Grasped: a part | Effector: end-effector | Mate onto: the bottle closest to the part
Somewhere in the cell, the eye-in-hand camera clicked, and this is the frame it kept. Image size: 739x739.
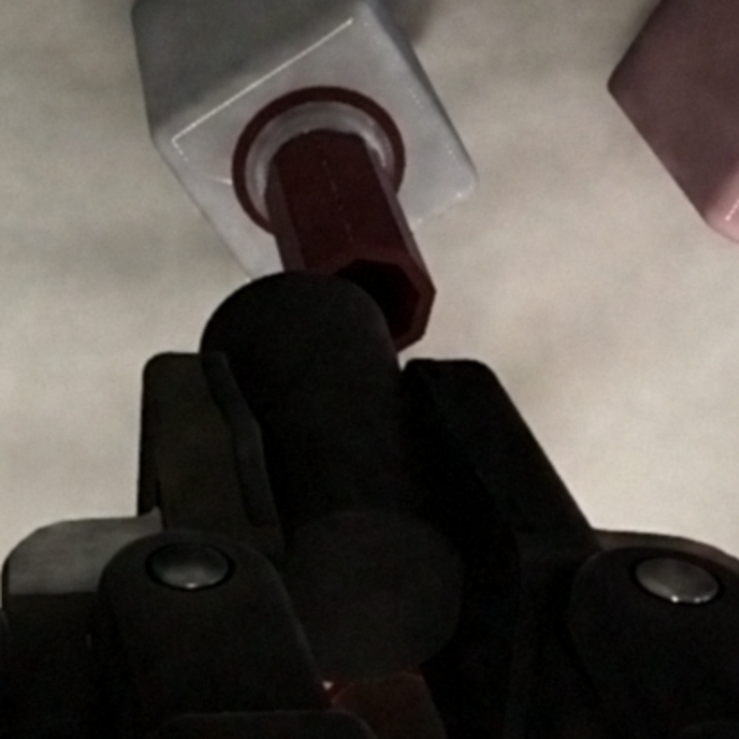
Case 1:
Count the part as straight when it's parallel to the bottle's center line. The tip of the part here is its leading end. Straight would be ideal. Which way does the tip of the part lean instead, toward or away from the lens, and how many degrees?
Toward the lens, 4°

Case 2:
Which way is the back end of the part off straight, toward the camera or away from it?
Away from the camera, by 4°.

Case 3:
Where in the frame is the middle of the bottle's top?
[366, 305]

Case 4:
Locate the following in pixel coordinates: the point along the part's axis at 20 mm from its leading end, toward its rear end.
[326, 483]

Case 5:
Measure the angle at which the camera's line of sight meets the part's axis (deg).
33

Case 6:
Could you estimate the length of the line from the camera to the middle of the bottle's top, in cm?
18.9 cm

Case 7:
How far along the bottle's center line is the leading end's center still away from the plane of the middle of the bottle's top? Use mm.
7 mm

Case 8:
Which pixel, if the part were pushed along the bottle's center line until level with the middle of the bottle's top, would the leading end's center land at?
[283, 313]

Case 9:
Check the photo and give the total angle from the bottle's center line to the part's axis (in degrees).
4
